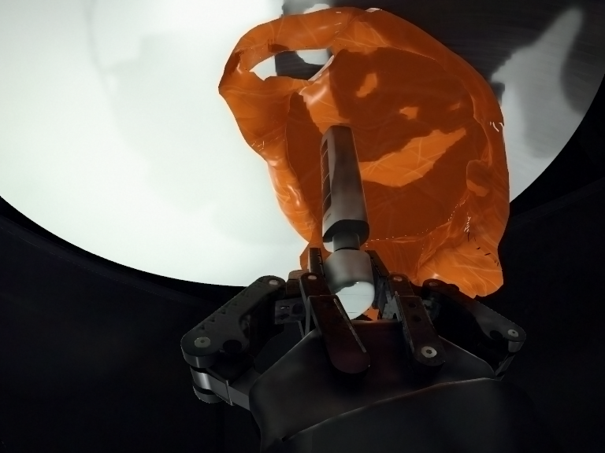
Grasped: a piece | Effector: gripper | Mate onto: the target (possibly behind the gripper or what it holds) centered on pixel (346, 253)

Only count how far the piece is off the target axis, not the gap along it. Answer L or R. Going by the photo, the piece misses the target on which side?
L
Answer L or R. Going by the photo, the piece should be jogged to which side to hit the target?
R
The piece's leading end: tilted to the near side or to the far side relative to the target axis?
far side
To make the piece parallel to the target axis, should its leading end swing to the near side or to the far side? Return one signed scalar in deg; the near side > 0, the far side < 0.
13
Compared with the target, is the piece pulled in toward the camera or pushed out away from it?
Pulled in
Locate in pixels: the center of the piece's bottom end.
(343, 273)
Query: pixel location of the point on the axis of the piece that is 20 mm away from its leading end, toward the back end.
(346, 302)
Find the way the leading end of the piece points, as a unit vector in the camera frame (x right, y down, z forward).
[0.02, -0.70, 0.71]
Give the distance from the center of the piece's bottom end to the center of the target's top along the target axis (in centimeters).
1.7 cm
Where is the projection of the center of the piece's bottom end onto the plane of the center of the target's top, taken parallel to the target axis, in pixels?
(342, 248)
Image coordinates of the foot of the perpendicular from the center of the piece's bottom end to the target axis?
(348, 278)
